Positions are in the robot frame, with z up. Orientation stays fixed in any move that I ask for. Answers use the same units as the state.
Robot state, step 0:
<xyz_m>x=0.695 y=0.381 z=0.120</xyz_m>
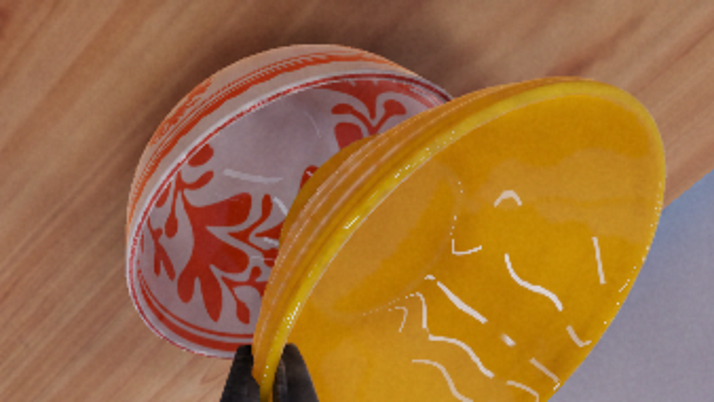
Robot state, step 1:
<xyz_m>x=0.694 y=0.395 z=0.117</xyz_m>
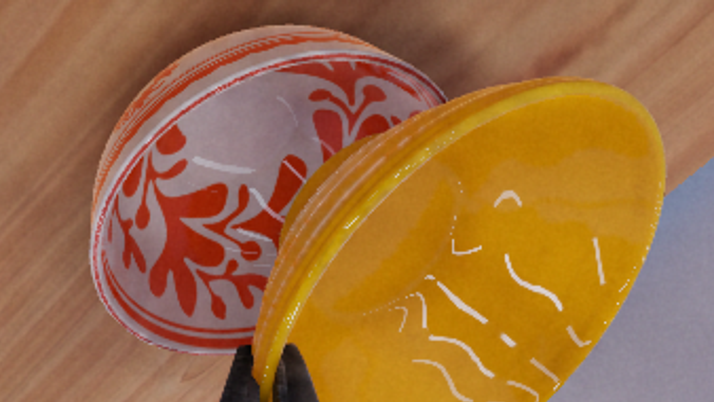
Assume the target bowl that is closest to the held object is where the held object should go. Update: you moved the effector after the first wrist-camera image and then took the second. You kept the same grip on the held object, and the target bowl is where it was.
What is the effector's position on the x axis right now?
0.694 m

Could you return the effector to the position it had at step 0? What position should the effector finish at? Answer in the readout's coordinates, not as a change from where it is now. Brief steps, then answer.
Now at x=0.694 y=0.395 z=0.117
Move by x=0.001 y=-0.014 z=0.003
x: 0.694 + 0.001 = 0.695
y: 0.395 - 0.014 = 0.381
z: 0.117 + 0.003 = 0.120
Answer: x=0.695 y=0.381 z=0.120
